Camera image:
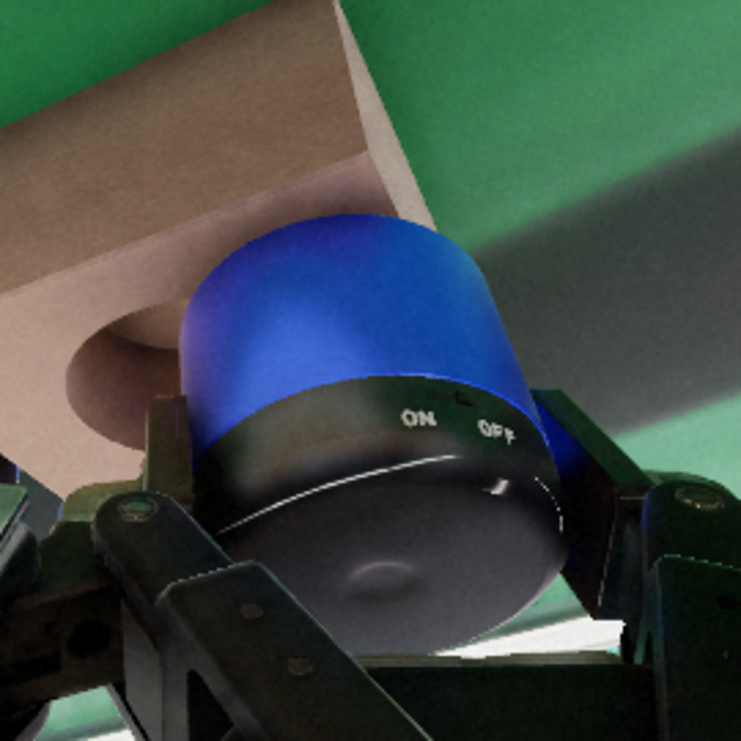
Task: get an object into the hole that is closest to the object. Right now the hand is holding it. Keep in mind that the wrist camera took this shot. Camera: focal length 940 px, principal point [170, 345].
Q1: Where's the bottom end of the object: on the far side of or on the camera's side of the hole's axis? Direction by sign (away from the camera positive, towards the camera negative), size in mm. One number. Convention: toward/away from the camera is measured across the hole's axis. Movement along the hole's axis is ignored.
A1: -20
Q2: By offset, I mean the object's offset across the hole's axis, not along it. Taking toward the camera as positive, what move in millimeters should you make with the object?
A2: -20 mm
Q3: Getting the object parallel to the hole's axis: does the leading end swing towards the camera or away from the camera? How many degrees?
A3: Towards, 9.4°
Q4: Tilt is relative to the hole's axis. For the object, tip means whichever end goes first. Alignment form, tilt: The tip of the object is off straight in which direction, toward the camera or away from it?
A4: The tip is off straight by 9.4° away from the camera.
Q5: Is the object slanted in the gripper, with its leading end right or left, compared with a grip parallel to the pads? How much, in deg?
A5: 0.0°
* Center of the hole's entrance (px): [205, 386]
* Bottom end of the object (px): [333, 337]
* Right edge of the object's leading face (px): [491, 319]
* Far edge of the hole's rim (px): [219, 456]
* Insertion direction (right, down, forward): [-0.03, -0.80, 0.60]
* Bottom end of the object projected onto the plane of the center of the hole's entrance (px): [329, 314]
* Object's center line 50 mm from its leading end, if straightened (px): [376, 585]
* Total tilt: 9.4°
